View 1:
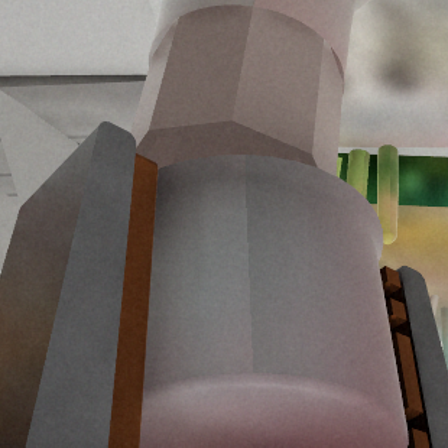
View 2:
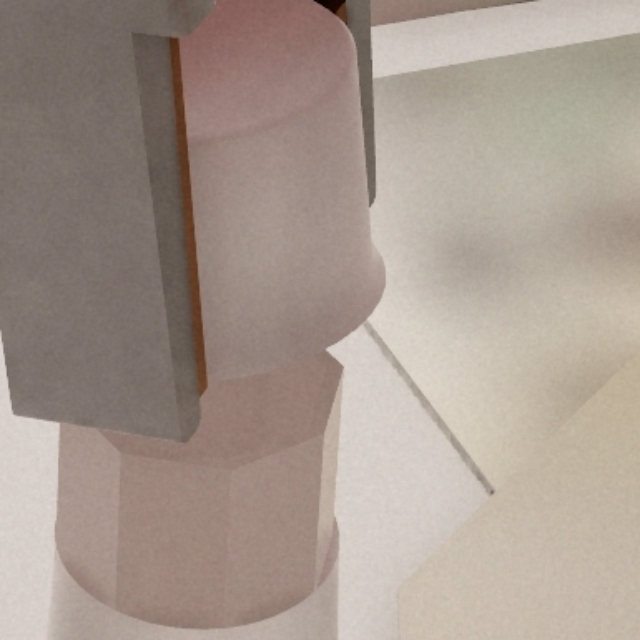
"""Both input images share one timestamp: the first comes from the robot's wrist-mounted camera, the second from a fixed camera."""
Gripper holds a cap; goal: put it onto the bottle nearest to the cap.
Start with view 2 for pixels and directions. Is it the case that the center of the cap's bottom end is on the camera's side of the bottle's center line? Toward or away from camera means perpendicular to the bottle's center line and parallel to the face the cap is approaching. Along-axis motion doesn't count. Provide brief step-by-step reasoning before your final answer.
View 2: leading end at (199, 288), bottle at (203, 379)
View 1: leading end at (235, 253), bottle at (225, 189)
Let g be the gap along the axis, d the offset away from view 2's camera, and s the offset to the right in view 2
s ≈ -0.7 mm
In view 2 it looks 7.7 mm out along the axis: 0.78 g + 0.62 d = 7.7
In view 1 it looks 2.2 mm across the axis (right is positive): 0.99 d - 0.17 s = 2.2
Solving: g = 8.2 mm, d = 2.1 mm
Final answer: No
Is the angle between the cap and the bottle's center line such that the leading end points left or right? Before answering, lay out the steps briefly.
Leading end at (199, 288)
10 mm back along its center line: (189, 184)
If it were straight, that would be at (204, 193)
The difference has a component of 15.3 px left
At about 11.97 px/mm, that's 15.3 / 11.97 = 1.3 mm
Its back end leans asin(1.3 / 10) = 7° that way, so its leading end points right
Final answer: Right
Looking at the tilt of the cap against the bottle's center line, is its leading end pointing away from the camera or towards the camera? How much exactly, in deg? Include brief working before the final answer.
Leading end at (199, 288)
10 mm back along its center line: (189, 184)
If it were straight, that would be at (204, 193)
The difference has a component of 9.5 px away from the camera
At about 7.11 px/mm, that's 9.5 / 7.11 = 1.3 mm
Its back end leans asin(1.3 / 10) = 7° that way, so its leading end points towards the camera
Final answer: Towards, 7°
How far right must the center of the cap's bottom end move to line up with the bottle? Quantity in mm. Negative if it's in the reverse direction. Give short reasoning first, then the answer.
Leading end at (199, 288), bottle at (203, 379)
Gap along the axis ≈ 8.2 mm
Pushed straight on, it lands at (196, 363)
Its miss has a component of 8.2 px left
Scale that way ≈ 11.73 px/mm
Offset = 8.2 / 11.73 = 0.7 mm
Final answer: 0.7
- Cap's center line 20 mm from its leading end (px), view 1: (240, 438)
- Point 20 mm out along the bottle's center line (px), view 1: (195, 356)
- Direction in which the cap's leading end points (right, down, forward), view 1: [-0.03, -0.70, 0.72]
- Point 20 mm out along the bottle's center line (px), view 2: (212, 191)
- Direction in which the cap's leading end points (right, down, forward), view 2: [0.09, 0.86, 0.51]
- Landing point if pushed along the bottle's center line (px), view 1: (245, 191)
